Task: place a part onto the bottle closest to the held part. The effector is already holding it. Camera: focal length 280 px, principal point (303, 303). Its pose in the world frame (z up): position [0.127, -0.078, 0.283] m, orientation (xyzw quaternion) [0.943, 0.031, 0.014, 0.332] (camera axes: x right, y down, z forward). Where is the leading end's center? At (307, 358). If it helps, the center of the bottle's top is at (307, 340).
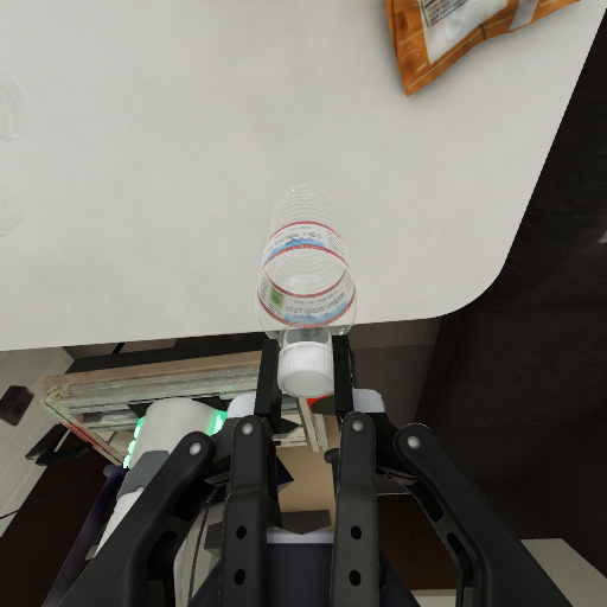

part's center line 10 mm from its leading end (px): (307, 376)

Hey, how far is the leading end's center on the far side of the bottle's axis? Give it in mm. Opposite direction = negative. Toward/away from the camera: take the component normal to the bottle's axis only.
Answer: 0.5

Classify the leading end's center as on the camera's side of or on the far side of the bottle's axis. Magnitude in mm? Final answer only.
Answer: 0.5 mm to the far side

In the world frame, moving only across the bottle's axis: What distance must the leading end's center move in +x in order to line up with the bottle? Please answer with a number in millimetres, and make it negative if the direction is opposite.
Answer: 0.1

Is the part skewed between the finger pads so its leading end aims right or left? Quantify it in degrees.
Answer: 0 degrees

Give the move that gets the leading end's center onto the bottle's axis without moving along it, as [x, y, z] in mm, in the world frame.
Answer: [0.1, 0.5, 0.0]

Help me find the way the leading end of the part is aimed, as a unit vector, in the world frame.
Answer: [0.02, 0.13, -0.99]
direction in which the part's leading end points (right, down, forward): [0.02, -0.72, 0.69]

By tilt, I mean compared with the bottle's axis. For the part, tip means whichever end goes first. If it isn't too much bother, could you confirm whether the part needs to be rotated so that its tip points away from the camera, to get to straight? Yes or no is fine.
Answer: Yes
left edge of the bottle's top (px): (278, 341)

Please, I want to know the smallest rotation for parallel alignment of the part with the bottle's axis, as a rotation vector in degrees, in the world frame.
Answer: [-7, 1, 0]
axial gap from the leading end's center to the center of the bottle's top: 11.3 mm

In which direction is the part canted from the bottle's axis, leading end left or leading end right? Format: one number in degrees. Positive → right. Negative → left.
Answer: 2
